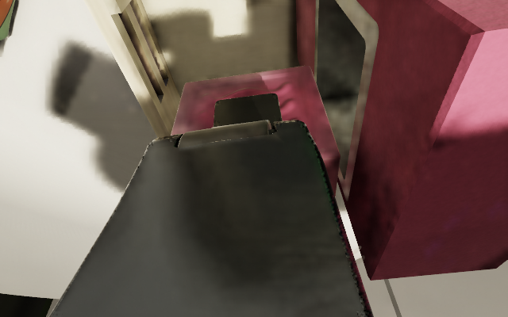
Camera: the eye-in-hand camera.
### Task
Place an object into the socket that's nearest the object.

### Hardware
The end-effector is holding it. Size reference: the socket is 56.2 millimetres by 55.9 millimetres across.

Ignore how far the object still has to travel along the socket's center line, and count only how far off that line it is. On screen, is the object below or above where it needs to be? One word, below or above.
below
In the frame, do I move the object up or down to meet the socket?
up
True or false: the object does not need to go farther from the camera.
True
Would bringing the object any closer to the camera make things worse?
No
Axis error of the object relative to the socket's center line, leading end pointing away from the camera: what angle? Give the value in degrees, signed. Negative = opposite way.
-1
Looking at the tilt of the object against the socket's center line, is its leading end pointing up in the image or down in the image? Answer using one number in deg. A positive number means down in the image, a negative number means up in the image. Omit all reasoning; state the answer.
1
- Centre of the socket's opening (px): [332, 81]
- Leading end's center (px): [321, 153]
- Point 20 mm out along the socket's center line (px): [280, 88]
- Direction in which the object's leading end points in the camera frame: [0.99, -0.11, -0.08]
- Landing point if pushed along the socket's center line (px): [336, 151]
